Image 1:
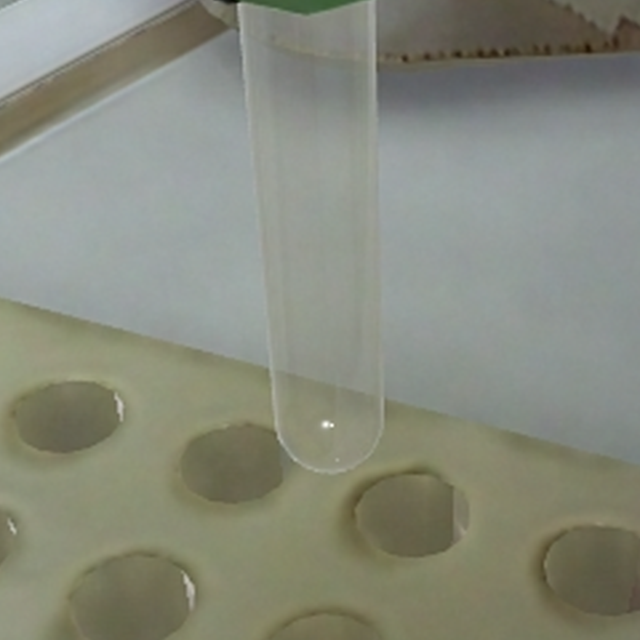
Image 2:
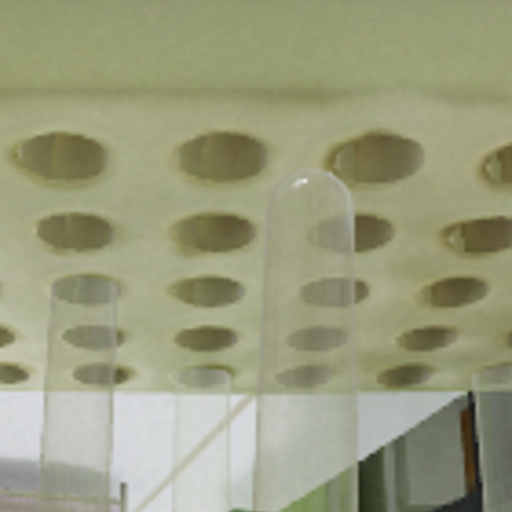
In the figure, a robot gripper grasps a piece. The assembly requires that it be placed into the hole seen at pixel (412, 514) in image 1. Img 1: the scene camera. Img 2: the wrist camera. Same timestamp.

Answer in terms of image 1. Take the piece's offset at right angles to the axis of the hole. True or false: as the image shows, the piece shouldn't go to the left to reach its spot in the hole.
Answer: True

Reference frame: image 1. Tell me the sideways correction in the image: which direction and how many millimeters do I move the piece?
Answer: Right, 8.5 mm

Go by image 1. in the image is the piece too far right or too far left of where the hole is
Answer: too far left

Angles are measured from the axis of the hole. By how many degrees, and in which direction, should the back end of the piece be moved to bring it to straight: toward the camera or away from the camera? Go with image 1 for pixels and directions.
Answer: 8.0°, toward the camera

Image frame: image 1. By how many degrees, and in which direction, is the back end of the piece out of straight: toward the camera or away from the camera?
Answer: 8.0°, away from the camera

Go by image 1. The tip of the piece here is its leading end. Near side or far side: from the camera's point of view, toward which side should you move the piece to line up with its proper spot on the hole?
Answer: Near side

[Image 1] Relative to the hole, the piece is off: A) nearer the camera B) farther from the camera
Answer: B
